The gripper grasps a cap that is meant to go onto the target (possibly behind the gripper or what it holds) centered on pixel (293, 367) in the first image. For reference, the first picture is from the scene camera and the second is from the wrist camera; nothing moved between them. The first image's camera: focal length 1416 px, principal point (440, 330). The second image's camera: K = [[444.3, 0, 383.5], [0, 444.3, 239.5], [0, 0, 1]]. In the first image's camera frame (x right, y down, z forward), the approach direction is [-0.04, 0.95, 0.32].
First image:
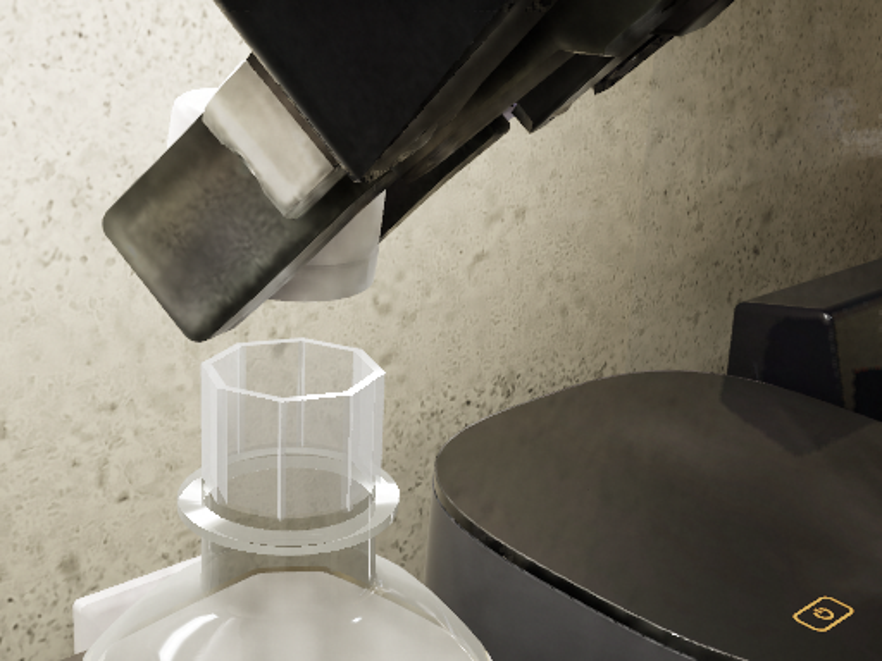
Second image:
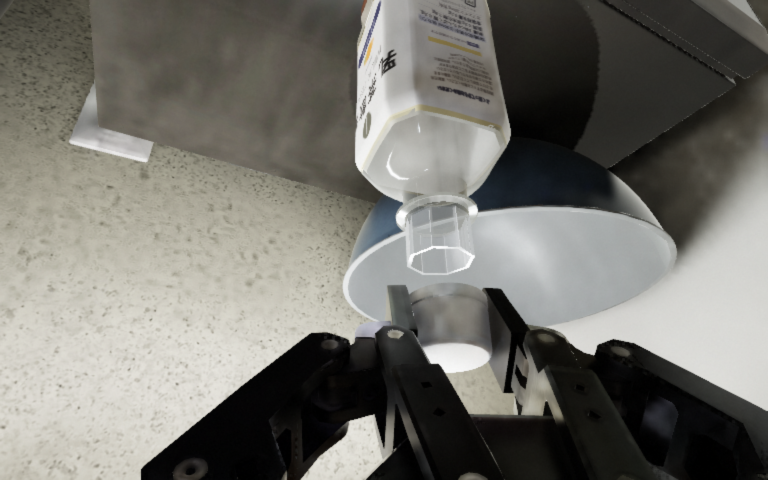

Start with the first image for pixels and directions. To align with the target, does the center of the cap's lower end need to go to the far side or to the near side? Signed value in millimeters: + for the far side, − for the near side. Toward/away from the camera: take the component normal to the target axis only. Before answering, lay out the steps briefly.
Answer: The first image: leading end at (265, 261), target at (293, 367)
The second image: leading end at (444, 303), target at (440, 261)
Let g be the gap along the axis, d the offset away from the first image's camera, and s the offset to the right in the first image
s ≈ -4.0 mm
In the first image it looks 14.8 mm out along the axis: 0.94 g + 0.34 d = 14.8
In the second image it looks 0.4 mm across the axis (right is positive): -0.96 d - 0.29 s = 0.4
Solving: g = 15.5 mm, d = 0.8 mm
Final answer: -0.8

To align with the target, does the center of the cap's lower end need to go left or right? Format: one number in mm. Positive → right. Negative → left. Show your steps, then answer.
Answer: Leading end at (265, 261), target at (293, 367)
Gap along the axis ≈ 15.5 mm
Pushed straight on, it lands at (264, 365)
Its miss has a component of 28.1 px left
Scale that way ≈ 6.97 px/mm
Offset = 28.1 / 6.97 = 4.0 mm
Final answer: +4.0

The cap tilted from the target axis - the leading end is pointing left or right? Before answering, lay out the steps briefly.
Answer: Leading end at (265, 261)
10 mm back along its center line: (275, 194)
If it were straight, that would be at (265, 192)
The difference has a component of 9.7 px right
At about 7.26 px/mm, that's 9.7 / 7.26 = 1.3 mm
Its back end leans asin(1.3 / 10) = 7° that way, so its leading end points left
Final answer: Left

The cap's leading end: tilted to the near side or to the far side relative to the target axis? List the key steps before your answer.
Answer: If it were straight, the cap would be seen about 74° from end-on
It's seen about 72° from end-on
Its back end leans 74 - 72 = 2° to the near side, so its leading end points to the far side
Final answer: Far side

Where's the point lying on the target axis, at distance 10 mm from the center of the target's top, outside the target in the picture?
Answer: (293, 301)

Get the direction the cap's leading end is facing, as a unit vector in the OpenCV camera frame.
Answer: [-0.18, 0.92, 0.34]

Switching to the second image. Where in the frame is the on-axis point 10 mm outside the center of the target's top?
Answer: (442, 285)

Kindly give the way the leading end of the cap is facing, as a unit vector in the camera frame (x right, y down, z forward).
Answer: [0.00, -0.80, 0.60]

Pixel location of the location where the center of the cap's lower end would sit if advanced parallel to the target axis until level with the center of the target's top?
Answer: (441, 266)
